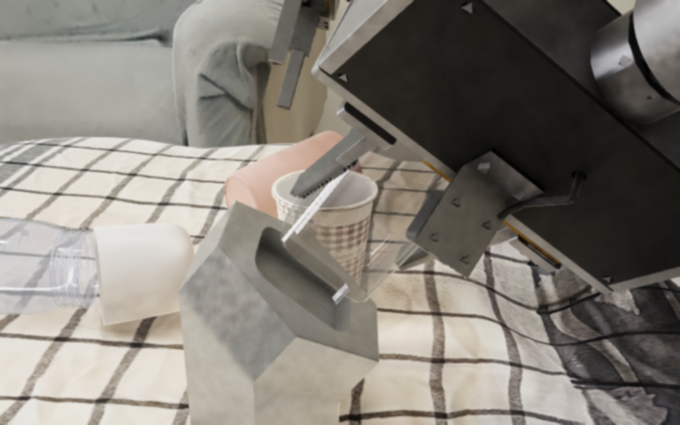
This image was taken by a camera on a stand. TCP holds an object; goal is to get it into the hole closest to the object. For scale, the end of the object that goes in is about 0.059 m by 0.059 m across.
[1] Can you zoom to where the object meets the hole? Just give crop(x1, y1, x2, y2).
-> crop(200, 50, 500, 350)
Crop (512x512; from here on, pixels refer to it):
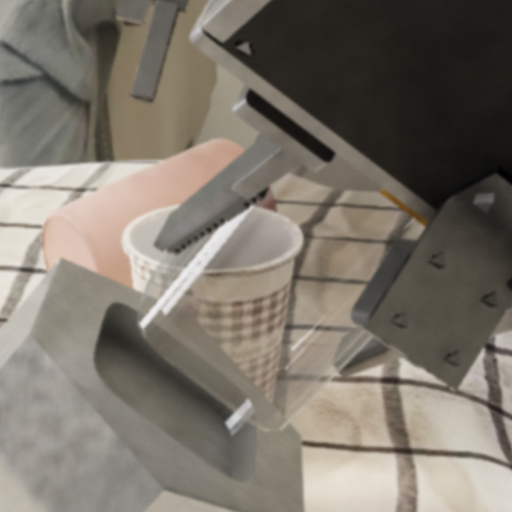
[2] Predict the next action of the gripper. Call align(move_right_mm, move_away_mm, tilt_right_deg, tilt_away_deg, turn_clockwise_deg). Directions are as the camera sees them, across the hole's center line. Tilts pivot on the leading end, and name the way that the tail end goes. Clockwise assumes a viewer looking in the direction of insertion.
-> align(0.0, -0.8, 1, -1, -3)
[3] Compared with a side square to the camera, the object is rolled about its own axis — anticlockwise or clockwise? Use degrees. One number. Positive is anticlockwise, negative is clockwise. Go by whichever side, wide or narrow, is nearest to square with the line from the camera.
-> +12
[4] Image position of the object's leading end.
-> [211, 353]
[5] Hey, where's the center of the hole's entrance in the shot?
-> [179, 388]
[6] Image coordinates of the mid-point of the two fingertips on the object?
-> [259, 296]
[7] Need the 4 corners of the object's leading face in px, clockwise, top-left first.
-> [151, 270], [282, 371], [277, 446], [128, 333]
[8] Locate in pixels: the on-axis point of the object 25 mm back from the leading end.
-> [261, 297]
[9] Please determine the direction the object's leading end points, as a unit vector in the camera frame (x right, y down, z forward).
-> [-0.63, 0.72, 0.29]
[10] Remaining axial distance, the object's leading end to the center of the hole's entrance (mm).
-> 16 mm
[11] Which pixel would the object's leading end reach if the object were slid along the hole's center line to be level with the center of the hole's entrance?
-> [180, 388]
